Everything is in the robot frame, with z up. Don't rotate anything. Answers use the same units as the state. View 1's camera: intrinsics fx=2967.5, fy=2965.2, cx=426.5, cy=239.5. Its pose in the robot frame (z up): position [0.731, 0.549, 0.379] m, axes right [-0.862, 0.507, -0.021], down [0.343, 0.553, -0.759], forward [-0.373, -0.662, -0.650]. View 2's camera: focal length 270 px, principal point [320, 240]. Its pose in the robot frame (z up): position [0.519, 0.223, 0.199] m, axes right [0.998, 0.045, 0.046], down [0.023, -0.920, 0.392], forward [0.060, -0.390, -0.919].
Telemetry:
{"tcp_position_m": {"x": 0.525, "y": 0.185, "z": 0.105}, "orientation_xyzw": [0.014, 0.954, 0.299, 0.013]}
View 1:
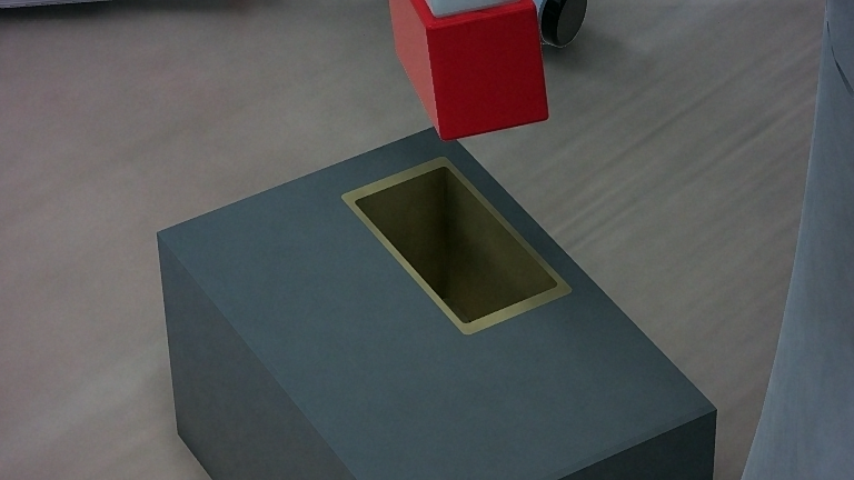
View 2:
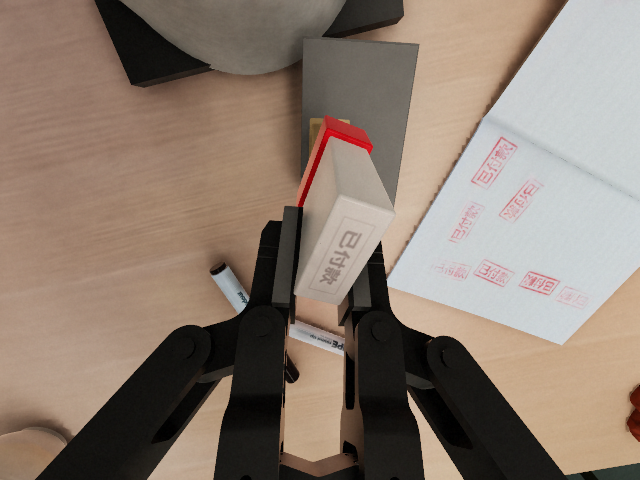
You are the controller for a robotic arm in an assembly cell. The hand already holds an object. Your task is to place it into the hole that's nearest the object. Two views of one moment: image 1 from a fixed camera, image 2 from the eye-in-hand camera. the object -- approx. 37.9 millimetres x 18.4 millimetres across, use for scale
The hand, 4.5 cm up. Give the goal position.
{"x": 0.525, "y": 0.185, "z": 0.150}
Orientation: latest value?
[0.014, 0.954, 0.299, 0.013]
